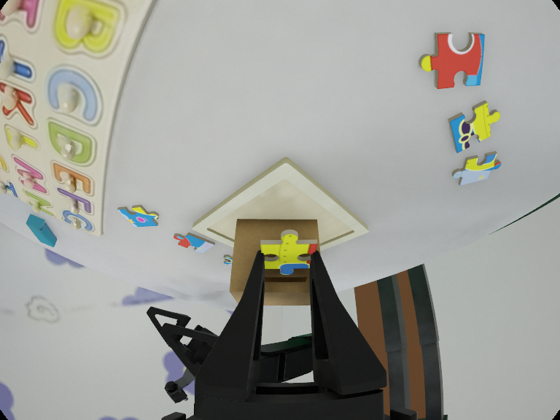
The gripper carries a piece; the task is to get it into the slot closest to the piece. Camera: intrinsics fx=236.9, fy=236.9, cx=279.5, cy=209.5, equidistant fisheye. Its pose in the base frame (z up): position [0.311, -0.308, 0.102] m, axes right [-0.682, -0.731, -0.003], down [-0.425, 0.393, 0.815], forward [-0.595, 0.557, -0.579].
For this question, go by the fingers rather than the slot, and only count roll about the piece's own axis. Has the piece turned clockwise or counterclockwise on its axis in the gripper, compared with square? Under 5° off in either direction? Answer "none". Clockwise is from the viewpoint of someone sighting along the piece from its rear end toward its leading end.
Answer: none
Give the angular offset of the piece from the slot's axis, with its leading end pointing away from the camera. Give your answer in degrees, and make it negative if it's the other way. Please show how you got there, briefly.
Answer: Leading end at [286, 273]
30 mm back along its center line: [288, 250]
If it were straight, that would be at [288, 253]
The difference has a component of 3.7 px farther from the camera
At about 1.69 px/mm, that's 3.7 / 1.69 = 2.2 mm
Its rear end leans asin(2.2 / 30) = 4° that way, so its leading end points closer to the camera
Answer: -4
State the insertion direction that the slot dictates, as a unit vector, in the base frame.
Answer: [-0.72, 0.69, 0.00]
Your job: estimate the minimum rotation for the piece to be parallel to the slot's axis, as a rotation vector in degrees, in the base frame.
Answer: [-3, -3, 0]
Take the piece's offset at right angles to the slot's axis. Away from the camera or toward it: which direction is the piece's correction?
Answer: Toward the camera.
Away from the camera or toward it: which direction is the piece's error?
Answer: Away from the camera.
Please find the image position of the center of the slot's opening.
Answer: [285, 279]
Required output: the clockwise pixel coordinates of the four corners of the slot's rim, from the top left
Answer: [262, 277], [307, 277], [307, 281], [262, 281]
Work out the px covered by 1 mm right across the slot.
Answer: 1.5
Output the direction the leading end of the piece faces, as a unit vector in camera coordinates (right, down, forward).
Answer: [-0.01, 0.64, 0.77]
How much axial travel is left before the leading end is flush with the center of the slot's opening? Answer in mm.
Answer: 5.6 mm
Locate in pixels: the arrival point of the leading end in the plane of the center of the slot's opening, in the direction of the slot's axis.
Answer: [286, 275]
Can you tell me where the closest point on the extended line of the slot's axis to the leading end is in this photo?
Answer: [285, 276]
